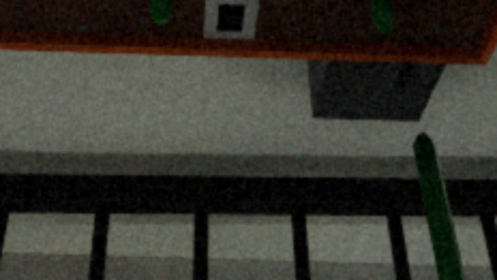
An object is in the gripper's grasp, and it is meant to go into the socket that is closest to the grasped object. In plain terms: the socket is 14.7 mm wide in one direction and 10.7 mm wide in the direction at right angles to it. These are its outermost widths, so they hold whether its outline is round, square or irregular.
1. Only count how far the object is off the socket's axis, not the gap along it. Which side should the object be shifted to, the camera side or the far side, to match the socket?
The camera side, 1.9 mm.
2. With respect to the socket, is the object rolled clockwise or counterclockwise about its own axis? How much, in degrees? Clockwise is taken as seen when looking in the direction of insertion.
Can't tell exactly from this view: somewhere between 23 degrees counterclockwise and 51 degrees counterclockwise. I'd look again from closer, or from another side.
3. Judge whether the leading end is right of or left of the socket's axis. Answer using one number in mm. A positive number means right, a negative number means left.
-0.8
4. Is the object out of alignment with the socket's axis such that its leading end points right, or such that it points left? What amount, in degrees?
1 degree left
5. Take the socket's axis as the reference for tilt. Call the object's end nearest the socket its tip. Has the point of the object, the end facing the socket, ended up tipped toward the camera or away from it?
Away from it
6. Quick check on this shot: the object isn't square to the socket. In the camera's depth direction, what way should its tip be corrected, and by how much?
Toward the camera, 4°
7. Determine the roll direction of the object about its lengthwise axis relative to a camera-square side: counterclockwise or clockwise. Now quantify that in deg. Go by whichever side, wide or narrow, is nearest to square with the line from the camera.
Unclear from this view: somewhere between 0 degrees and 28 degrees counterclockwise. A closer look or another angle would help.
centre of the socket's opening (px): [413, 75]
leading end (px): [423, 138]
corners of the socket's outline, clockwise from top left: [403, 60], [436, 61], [423, 89], [391, 88]
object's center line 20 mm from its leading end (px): [434, 193]
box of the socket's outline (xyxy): [391, 60, 436, 89]
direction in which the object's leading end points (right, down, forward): [-0.02, -0.75, 0.66]
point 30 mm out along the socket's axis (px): [429, 154]
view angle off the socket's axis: 54 degrees
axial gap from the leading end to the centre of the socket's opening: 22.8 mm
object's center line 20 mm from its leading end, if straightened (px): [434, 195]
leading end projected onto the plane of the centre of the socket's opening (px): [411, 79]
